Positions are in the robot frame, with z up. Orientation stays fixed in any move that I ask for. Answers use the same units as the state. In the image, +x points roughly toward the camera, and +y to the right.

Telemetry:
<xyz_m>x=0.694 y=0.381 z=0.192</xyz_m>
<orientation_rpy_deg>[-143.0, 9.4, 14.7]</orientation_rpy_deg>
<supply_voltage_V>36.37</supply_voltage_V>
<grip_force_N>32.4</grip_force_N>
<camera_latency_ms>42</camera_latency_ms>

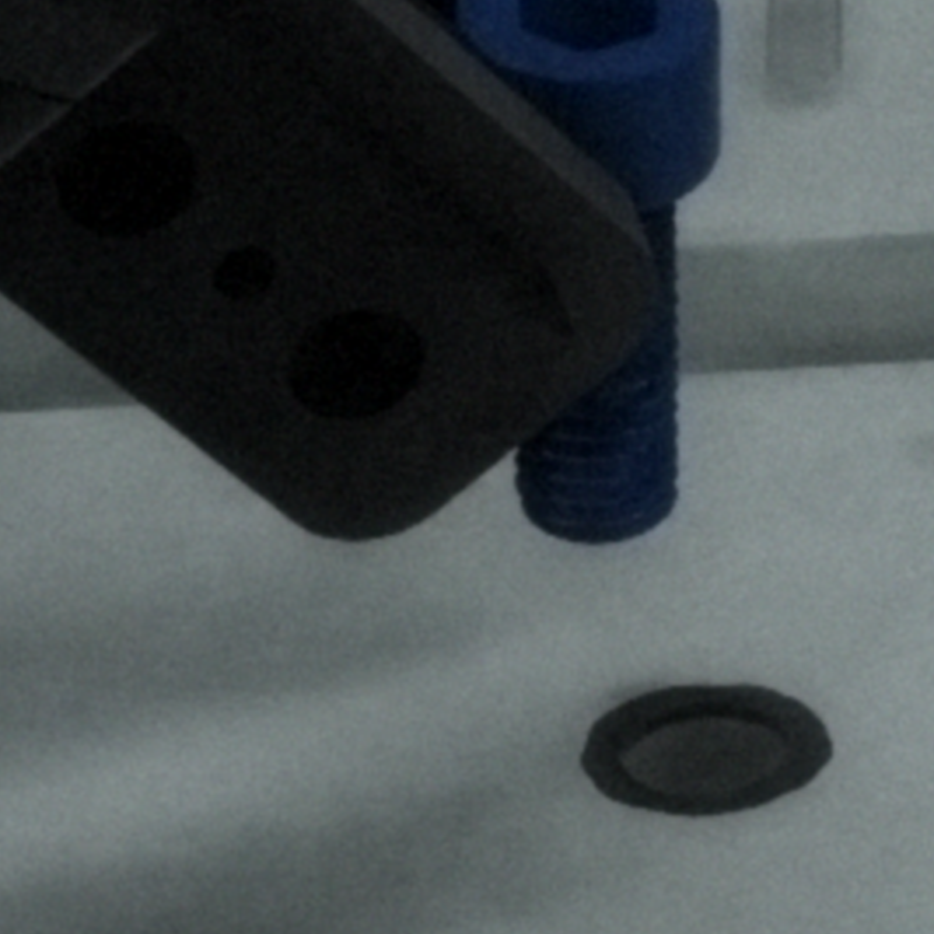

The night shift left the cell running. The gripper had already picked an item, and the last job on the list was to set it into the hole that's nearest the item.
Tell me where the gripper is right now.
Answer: x=0.694 y=0.381 z=0.192

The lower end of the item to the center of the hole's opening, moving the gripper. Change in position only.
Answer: x=0.000 y=0.004 z=-0.015
